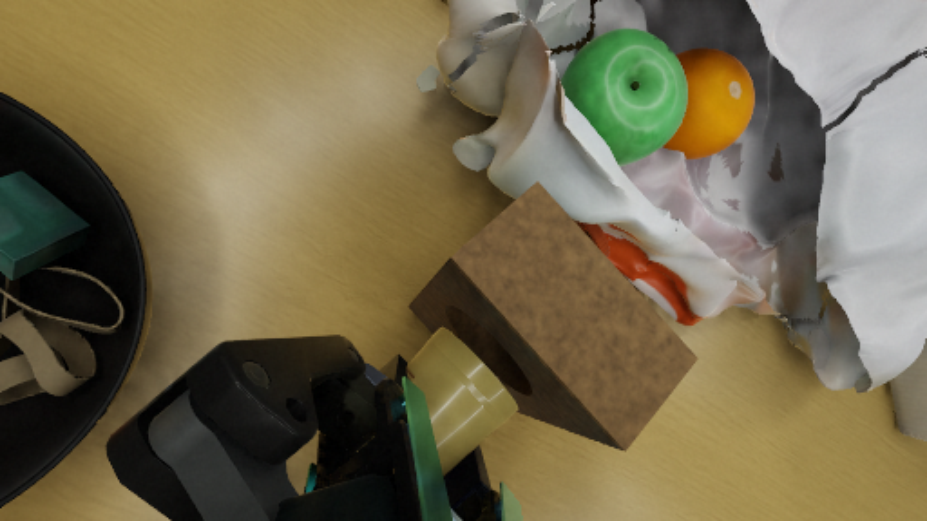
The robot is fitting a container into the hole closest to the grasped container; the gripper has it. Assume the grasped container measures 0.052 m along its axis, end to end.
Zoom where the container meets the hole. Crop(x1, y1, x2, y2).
crop(400, 270, 620, 490)
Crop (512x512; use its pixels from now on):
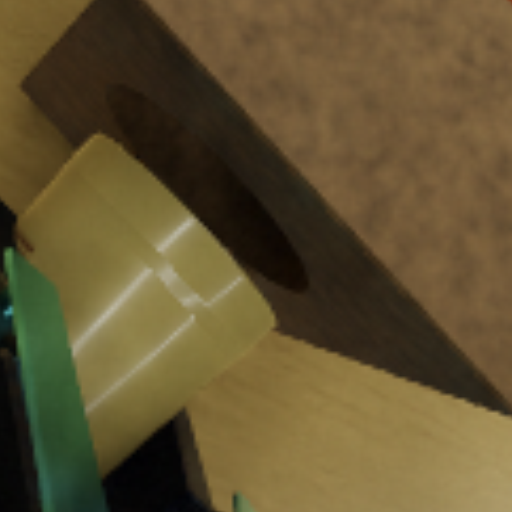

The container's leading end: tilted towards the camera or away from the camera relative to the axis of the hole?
towards

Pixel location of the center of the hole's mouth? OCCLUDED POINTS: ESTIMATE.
(201, 188)

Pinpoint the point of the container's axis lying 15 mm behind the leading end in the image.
(120, 288)

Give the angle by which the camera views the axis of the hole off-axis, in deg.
78 degrees

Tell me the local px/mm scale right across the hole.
5.6

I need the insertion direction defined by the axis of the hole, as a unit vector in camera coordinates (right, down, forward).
[0.71, -0.63, 0.30]

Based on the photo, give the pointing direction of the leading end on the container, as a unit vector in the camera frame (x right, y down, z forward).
[0.72, -0.65, 0.24]

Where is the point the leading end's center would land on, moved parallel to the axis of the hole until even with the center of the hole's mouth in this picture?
(214, 195)

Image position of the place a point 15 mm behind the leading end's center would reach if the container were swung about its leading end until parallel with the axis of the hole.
(121, 289)

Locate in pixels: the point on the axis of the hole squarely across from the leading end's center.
(170, 219)
